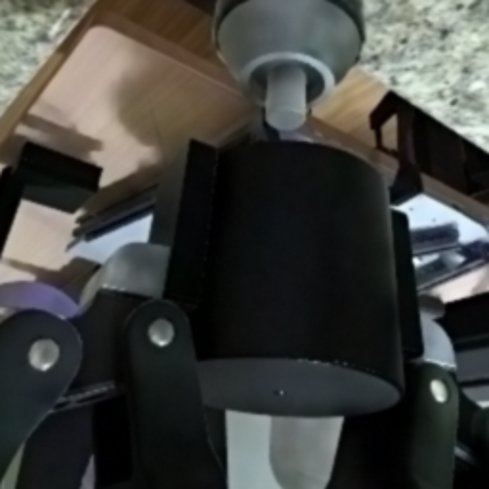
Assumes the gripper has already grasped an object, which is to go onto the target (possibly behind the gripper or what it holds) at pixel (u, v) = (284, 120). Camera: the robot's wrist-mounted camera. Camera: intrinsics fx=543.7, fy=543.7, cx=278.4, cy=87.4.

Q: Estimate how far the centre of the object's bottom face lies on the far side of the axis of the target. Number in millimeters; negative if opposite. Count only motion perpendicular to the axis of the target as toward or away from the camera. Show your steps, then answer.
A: Leading end at (290, 196), target at (284, 120)
Gap along the axis ≈ 25.9 mm
Pushed straight on, it lands at (293, 116)
Its miss has a component of 5.1 px closer to the camera
Scale that way ≈ 1.94 px/mm
Offset = 5.1 / 1.94 = 2.6 mm
Answer: -2.6
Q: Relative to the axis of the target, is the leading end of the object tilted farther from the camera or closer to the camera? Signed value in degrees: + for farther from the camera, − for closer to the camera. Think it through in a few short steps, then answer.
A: Leading end at (290, 196)
30 mm back along its center line: (284, 311)
If it were straight, that would be at (285, 314)
The difference has a component of 2.1 px closer to the camera
At about 1.28 px/mm, that's 2.1 / 1.28 = 1.6 mm
Its rear end leans asin(1.6 / 30) = 3° that way, so its leading end points farther from the camera
Answer: +3
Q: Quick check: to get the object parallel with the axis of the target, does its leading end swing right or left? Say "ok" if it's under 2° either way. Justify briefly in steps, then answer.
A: Leading end at (290, 196)
30 mm back along its center line: (284, 311)
If it were straight, that would be at (285, 314)
The difference has a component of 1.7 px left
At about 4.36 px/mm, that's 1.7 / 4.36 = 0.4 mm
Its rear end leans asin(0.4 / 30) = 1° that way, so its leading end points right
Answer: ok
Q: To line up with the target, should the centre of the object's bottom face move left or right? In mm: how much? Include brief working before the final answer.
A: Leading end at (290, 196), target at (284, 120)
Gap along the axis ≈ 25.9 mm
Pushed straight on, it lands at (293, 116)
Its miss has a component of 8.1 px right
Scale that way ≈ 3.38 px/mm
Offset = 8.1 / 3.38 = 2.4 mm
Answer: Left, 2.4 mm
